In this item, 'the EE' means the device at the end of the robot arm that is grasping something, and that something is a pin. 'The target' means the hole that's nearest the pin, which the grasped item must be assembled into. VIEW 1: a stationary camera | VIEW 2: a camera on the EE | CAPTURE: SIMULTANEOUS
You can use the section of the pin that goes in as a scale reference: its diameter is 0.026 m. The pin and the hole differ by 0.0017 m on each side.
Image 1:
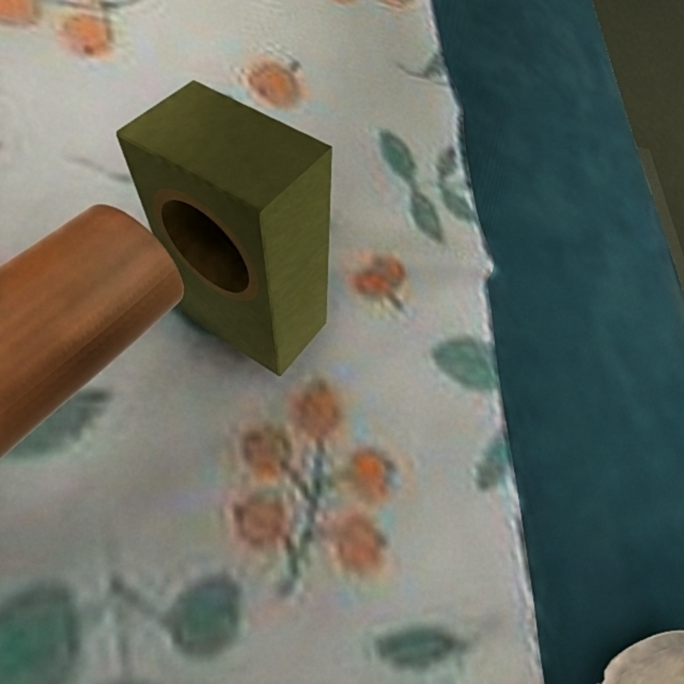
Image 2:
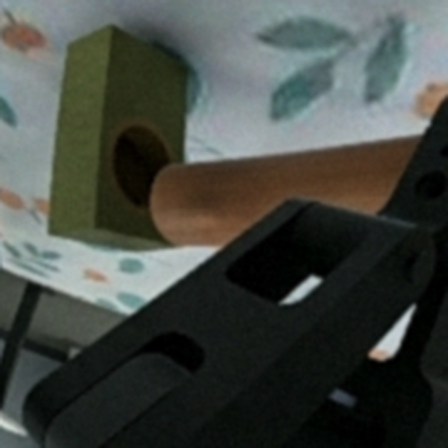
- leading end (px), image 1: (141, 254)
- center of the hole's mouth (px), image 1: (205, 249)
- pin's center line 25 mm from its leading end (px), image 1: (46, 328)
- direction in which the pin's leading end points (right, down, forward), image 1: [0.51, -0.66, 0.56]
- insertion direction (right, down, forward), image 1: [0.56, -0.69, 0.46]
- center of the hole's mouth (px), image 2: (143, 166)
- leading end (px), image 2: (176, 204)
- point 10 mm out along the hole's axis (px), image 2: (163, 162)
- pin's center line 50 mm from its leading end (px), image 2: (304, 195)
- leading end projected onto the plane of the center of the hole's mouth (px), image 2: (137, 211)
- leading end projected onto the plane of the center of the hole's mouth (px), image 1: (199, 205)
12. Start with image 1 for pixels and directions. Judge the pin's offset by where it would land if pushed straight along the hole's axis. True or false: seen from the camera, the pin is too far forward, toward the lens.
True
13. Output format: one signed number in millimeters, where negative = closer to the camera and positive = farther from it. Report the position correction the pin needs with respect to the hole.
14.1
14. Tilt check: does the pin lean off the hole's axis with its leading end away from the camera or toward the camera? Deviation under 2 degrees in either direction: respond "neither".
away
